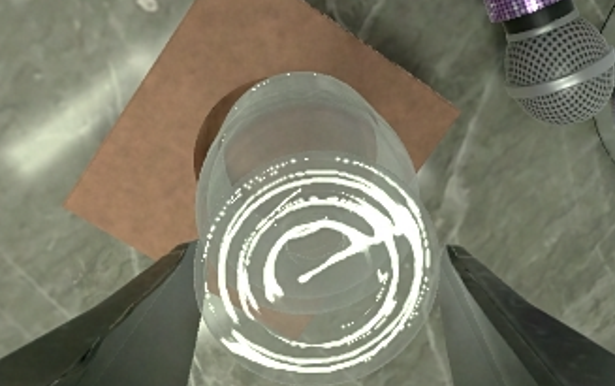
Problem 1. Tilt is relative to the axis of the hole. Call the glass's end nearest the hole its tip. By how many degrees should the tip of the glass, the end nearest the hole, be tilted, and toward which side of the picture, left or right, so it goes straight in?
2.0° to the right
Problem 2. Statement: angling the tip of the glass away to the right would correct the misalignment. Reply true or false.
true
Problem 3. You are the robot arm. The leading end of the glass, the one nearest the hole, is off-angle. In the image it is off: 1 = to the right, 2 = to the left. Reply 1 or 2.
2
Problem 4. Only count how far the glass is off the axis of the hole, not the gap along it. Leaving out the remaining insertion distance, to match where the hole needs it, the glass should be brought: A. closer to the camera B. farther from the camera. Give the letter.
B
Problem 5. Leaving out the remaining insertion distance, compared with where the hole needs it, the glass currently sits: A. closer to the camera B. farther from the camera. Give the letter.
A
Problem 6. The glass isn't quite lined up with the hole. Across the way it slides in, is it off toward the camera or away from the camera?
toward
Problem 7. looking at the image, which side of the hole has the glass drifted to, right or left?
right
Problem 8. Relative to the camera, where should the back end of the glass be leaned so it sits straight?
Away from the camera
